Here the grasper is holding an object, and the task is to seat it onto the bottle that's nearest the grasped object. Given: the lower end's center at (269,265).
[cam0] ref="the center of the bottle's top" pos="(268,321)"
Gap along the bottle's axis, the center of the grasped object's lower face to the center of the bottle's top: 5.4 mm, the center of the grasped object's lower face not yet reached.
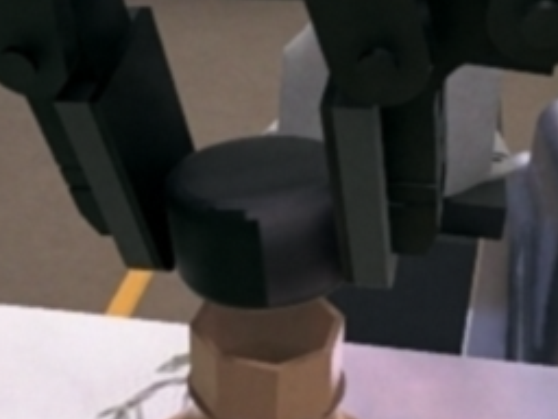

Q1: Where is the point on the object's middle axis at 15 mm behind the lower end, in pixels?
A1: (260,182)

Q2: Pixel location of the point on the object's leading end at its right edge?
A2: (360,258)

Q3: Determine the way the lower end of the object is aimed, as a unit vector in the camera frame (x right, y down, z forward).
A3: [0.09, 0.88, 0.47]

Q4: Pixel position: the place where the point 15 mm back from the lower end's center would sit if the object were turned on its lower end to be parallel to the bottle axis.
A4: (271,182)

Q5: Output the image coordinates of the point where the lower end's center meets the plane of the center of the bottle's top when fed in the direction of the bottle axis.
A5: (268,292)

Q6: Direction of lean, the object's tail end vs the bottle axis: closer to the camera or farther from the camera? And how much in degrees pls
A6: Farther, 0.7 degrees

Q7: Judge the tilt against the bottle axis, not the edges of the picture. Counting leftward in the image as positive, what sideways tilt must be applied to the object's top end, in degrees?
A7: -6.7°

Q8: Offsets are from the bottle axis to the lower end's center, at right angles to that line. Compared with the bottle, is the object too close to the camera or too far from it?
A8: Too far

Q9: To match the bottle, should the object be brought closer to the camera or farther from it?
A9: Closer

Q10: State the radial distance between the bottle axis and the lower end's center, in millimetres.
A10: 8 mm

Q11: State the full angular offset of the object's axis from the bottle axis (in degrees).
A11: 6.7 degrees
